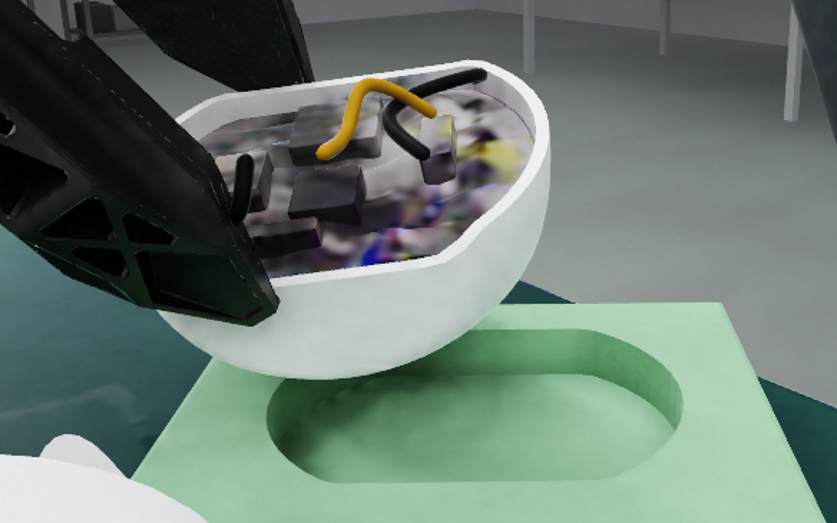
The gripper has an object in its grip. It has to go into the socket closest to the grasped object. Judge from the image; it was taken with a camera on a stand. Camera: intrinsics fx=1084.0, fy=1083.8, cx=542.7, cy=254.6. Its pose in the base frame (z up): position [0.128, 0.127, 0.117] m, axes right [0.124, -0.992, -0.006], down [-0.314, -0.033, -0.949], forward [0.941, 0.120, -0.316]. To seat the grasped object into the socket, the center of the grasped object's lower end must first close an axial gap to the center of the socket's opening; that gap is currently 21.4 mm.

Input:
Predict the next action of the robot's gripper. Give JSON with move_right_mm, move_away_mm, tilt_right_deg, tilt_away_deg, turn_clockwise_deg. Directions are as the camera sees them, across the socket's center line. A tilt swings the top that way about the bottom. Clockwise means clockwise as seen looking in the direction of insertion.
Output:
{"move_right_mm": 21.1, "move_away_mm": -13.4, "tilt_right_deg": 9, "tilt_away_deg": 18, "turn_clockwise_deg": 0}
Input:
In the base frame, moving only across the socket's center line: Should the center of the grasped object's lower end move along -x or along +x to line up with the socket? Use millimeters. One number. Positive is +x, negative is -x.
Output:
-8
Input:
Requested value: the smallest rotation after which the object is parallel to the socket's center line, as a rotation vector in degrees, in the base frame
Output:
[5, 20, 0]
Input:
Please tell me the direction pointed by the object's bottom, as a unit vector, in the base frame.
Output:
[0.34, -0.08, -0.94]
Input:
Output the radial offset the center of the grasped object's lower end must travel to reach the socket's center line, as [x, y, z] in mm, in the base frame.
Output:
[-7.8, -23.8, 0.0]
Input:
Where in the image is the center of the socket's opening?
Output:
(477,394)
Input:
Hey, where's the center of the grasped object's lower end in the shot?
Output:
(364,275)
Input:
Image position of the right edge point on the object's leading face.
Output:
(517,248)
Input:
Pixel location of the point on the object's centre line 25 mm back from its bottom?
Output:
(334,171)
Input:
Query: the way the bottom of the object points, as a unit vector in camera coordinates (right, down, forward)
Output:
[0.13, 0.78, 0.61]
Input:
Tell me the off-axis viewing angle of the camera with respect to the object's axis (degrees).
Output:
54
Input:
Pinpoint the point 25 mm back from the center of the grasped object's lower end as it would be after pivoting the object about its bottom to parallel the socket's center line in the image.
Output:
(357,153)
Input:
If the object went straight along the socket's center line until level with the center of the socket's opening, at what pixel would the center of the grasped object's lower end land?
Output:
(370,372)
